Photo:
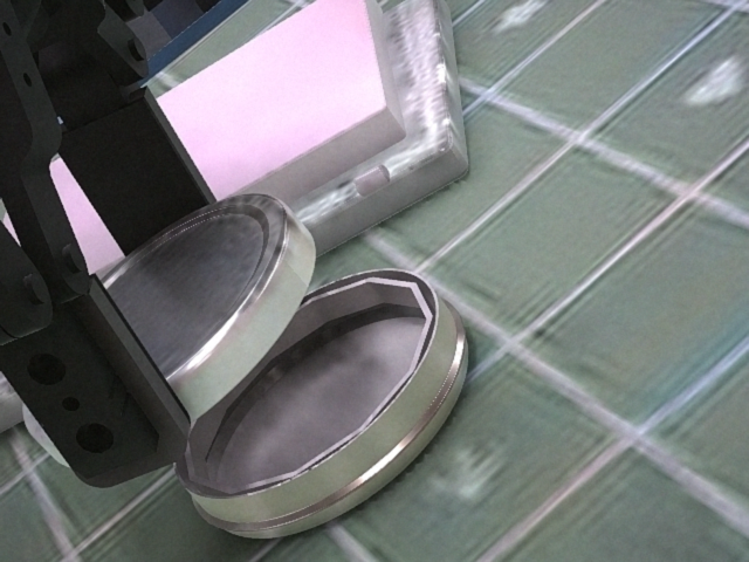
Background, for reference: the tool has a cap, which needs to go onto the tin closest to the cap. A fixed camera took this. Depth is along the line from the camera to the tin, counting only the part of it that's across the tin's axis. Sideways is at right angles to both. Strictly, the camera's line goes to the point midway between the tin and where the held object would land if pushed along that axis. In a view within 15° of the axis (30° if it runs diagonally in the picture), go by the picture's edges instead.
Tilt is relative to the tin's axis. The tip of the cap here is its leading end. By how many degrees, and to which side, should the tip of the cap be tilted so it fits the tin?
3° to the left
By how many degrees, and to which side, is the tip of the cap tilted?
3° to the right
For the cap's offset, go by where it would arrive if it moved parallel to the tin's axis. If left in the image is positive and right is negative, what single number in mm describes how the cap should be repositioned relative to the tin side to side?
-14.2 mm
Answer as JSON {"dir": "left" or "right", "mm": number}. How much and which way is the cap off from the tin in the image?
{"dir": "left", "mm": 14.2}
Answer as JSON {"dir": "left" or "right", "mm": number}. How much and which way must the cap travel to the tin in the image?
{"dir": "right", "mm": 14.2}
